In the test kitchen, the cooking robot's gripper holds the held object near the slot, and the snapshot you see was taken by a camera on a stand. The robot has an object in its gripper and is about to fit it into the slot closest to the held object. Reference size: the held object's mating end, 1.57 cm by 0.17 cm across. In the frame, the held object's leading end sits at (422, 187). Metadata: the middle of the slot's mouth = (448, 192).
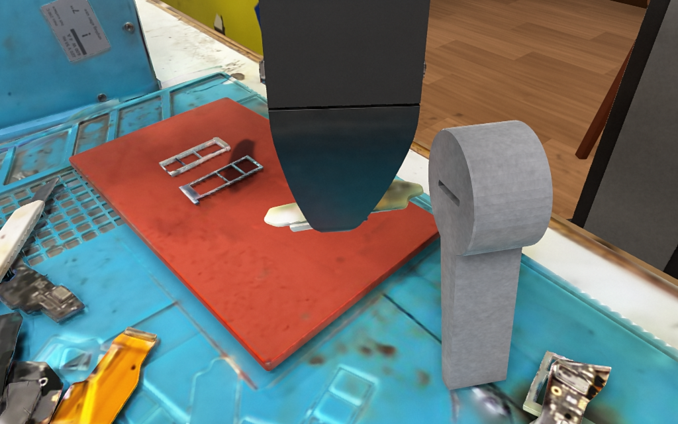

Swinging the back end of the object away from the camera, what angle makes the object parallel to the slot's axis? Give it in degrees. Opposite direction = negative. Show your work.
If it were straight, the object would be seen about 73° from end-on
It's seen about 76° from end-on
Its back end leans 76 - 73 = 3° farther from the camera, so its leading end points closer to the camera
So: -3
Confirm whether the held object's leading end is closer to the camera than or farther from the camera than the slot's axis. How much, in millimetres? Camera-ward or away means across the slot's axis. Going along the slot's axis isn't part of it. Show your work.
Leading end at (422, 187), slot at (448, 192)
Gap along the axis ≈ 6.0 mm
Pushed straight in, it lands at (443, 185)
Its miss has a component of 4.4 px farther from the camera
Scale that way ≈ 1.19 px/mm
Offset = 4.4 / 1.19 = 3.7 mm
So: 3.7 mm farther
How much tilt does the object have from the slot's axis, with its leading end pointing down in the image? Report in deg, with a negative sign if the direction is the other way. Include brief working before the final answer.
Leading end at (422, 187)
30 mm back along its center line: (319, 211)
If it were straight, that would be at (318, 201)
The difference has a component of 10.1 px down in the image
At about 3.6 px/mm, that's 10.1 / 3.6 = 2.8 mm
Its back end leans asin(2.8 / 30) = 5° that way, so its leading end points up in the image
So: -5
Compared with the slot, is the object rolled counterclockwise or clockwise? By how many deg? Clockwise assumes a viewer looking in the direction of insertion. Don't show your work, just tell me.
8 deg clockwise
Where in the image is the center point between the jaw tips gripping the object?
(332, 210)
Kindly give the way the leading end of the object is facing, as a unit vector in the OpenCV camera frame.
[0.97, -0.22, 0.08]
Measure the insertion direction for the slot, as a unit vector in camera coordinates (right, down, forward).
[0.98, -0.13, 0.12]
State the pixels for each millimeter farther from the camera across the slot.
1.2
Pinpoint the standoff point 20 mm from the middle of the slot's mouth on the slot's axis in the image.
(378, 202)
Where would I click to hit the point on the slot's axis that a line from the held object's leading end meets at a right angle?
(427, 195)
